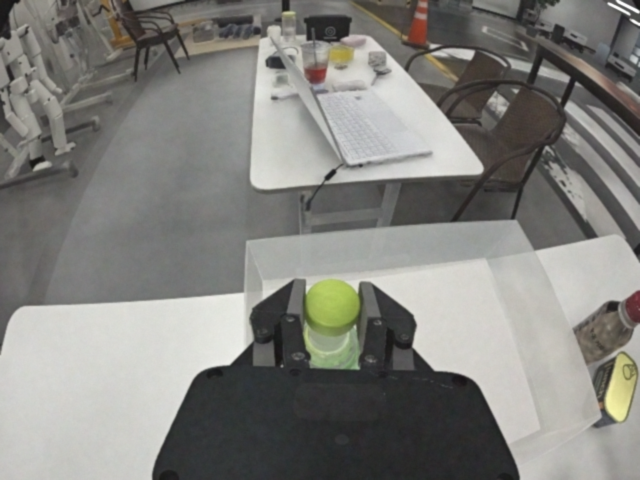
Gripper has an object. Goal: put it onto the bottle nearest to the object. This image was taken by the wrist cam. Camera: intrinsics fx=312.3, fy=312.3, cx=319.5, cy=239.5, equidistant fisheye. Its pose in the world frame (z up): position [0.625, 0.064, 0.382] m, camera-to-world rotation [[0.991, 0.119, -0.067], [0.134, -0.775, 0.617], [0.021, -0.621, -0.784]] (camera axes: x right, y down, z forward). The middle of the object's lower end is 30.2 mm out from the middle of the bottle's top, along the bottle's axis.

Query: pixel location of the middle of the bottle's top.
[328, 327]

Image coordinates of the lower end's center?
[331, 312]

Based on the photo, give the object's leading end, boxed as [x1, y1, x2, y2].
[303, 288, 358, 337]

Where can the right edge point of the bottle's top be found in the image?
[348, 330]

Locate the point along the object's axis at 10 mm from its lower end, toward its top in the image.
[332, 303]

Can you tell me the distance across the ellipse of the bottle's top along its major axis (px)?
40 px

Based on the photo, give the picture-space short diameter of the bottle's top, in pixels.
37 px

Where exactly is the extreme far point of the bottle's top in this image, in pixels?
[330, 309]

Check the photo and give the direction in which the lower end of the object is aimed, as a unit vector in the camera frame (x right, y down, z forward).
[-0.02, 0.63, 0.78]

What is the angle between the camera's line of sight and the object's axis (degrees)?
26 deg

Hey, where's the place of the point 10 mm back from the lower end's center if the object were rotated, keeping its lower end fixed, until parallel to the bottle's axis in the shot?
[332, 303]

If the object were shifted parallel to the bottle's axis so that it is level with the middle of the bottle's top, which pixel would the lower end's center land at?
[328, 331]

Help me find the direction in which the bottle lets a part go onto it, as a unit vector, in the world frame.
[0.00, 0.00, -1.00]

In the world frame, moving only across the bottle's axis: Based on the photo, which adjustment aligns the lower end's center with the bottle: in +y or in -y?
+y

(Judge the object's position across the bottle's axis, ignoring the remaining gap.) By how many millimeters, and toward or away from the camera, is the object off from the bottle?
3 mm toward the camera.

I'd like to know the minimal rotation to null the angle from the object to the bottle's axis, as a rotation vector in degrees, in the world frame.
[1, 0, 0]

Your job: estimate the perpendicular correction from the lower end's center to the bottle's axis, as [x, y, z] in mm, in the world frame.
[-0.7, 2.9, 0.0]

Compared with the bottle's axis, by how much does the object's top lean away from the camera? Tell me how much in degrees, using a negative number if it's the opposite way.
1
